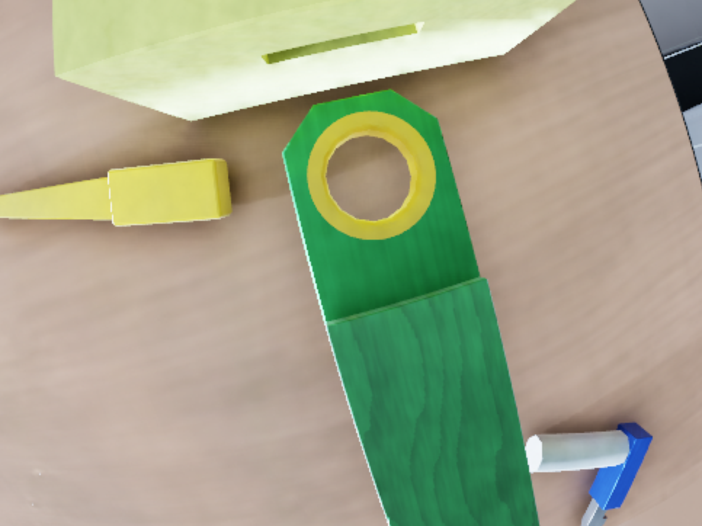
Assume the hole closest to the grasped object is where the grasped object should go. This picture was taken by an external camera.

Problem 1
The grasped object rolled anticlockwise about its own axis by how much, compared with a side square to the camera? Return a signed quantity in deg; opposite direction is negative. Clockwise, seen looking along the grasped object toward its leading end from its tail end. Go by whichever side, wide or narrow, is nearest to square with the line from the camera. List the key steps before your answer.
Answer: Across its leading end, its midline runs from [304, 110] to [395, 92]
Square to the camera, that would run from [305, 113] to [396, 89]
So it's rolled about 10° clockwise
Answer: -10
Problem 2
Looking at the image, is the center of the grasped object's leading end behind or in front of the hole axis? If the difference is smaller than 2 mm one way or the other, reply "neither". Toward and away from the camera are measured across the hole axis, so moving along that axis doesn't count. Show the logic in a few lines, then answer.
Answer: Leading end at [350, 101], hole at [343, 42]
Gap along the axis ≈ 10.2 mm
Pushed straight in, it lands at [339, 47]
Its miss has a component of 4.0 px away from the viewer
Scale that way ≈ 1.47 px/mm
Offset = 4.0 / 1.47 = 2.7 mm
Answer: behind
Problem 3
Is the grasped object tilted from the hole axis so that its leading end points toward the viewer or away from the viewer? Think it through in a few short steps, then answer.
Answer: If it were straight, the grasped object would be seen about 82° from end-on
It's seen about 75° from end-on
Its tail end leans 82 - 75 = 7° toward the viewer, so its leading end points away from the viewer
Answer: away
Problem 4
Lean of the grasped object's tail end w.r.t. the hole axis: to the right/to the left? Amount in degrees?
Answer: 2 degrees right
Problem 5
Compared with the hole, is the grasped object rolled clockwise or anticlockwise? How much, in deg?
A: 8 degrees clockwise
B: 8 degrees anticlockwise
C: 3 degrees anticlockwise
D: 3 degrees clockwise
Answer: A
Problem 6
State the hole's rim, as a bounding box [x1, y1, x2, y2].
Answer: [260, 21, 425, 64]
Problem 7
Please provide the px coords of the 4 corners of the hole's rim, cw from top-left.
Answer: [260, 55], [425, 21], [419, 33], [267, 64]
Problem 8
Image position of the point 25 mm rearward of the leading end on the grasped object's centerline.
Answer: [386, 237]
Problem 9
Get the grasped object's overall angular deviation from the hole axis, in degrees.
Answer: 7
